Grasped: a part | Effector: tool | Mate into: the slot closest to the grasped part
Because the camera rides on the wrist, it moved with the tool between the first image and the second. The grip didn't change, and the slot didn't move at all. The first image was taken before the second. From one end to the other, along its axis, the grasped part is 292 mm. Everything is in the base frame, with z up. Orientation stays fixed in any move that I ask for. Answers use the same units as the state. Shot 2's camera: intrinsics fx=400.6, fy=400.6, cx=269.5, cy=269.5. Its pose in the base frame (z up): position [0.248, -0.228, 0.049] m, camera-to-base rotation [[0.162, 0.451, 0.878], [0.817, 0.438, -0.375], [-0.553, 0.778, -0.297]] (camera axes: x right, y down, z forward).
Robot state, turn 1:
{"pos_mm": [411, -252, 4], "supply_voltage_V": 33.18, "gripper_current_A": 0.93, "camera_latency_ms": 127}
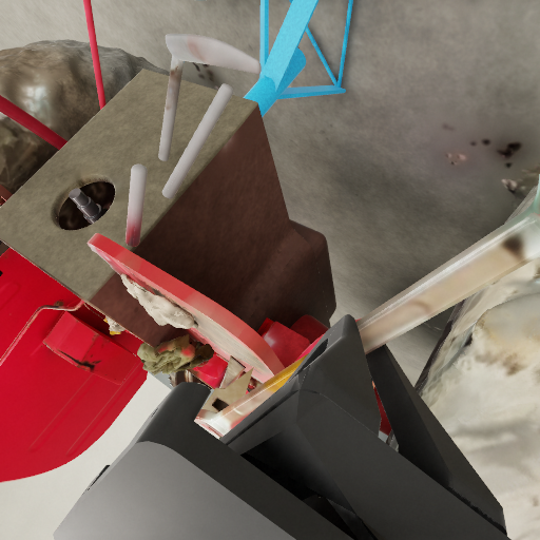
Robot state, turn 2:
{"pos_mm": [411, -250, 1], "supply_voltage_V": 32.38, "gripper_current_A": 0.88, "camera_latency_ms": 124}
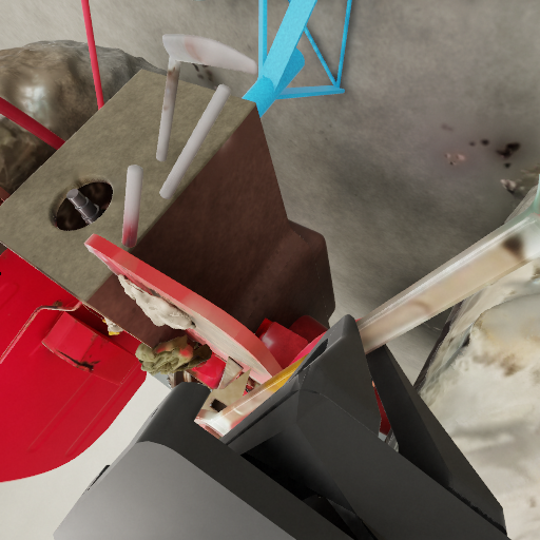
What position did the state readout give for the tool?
[411, -250, 1]
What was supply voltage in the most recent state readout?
32.38 V
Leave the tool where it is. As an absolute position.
[411, -250, 1]
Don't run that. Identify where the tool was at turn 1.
[411, -252, 4]
